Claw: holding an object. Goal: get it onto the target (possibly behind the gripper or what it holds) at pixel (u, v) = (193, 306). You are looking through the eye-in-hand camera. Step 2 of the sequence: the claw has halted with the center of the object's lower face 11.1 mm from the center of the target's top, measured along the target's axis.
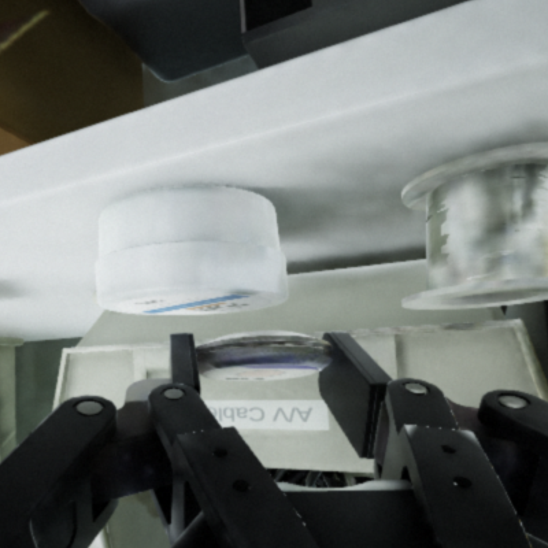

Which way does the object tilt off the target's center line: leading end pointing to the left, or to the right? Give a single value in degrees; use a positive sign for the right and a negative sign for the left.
0

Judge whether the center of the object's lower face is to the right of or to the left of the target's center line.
right

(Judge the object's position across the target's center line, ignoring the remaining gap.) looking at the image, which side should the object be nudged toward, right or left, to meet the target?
left

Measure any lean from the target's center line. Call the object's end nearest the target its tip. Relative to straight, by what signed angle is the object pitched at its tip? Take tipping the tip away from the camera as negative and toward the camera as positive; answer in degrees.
-8°

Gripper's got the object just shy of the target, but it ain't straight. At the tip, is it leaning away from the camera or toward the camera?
Away

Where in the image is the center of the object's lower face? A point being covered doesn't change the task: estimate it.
(258, 339)

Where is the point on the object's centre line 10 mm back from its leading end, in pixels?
(260, 371)

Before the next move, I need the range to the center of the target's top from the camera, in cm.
15.9 cm

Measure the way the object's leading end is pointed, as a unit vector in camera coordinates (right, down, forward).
[-0.02, -0.97, 0.25]

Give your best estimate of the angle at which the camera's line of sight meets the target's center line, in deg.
82

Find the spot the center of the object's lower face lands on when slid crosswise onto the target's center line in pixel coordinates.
(194, 341)

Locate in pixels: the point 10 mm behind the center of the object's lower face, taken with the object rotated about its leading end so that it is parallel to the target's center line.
(259, 371)

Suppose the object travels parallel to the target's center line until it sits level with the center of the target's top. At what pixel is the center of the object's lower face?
(256, 303)
